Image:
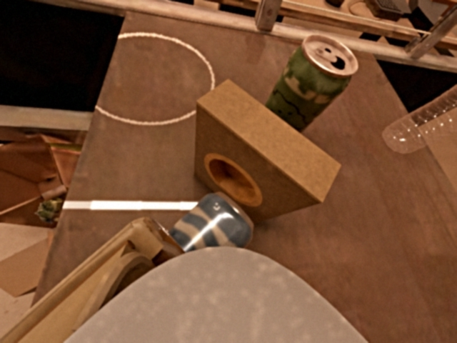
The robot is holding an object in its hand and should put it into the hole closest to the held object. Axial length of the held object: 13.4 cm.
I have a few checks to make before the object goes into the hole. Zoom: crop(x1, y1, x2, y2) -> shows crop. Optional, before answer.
crop(190, 130, 340, 280)
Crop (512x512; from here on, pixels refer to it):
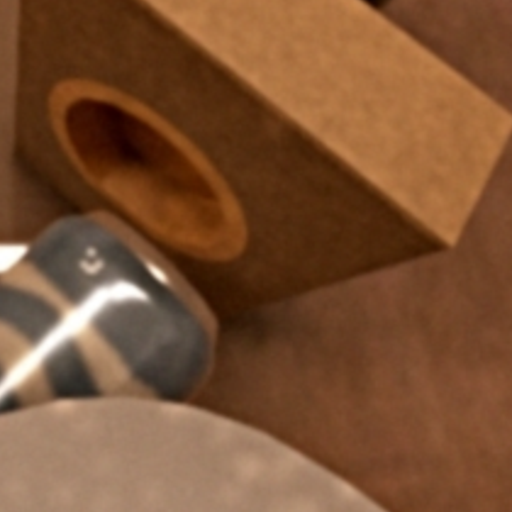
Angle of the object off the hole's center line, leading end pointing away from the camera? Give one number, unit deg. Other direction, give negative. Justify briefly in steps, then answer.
If it were straight, the object would be seen about 73° from end-on
It's seen about 81° from end-on
Its back end leans 81 - 73 = 8° farther from the camera, so its leading end points closer to the camera
=> -8
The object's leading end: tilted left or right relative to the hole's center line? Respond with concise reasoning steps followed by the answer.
Leading end at (155, 269)
30 mm back along its center line: (69, 360)
If it were straight, that would be at (78, 367)
The difference has a component of 10.0 px left
At about 4.31 px/mm, that's 10.0 / 4.31 = 2.3 mm
Its back end leans asin(2.3 / 30) = 4° that way, so its leading end points right
=> Right
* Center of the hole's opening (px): (140, 176)
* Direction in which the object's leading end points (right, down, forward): [0.70, -0.66, 0.28]
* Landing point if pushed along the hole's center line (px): (192, 222)
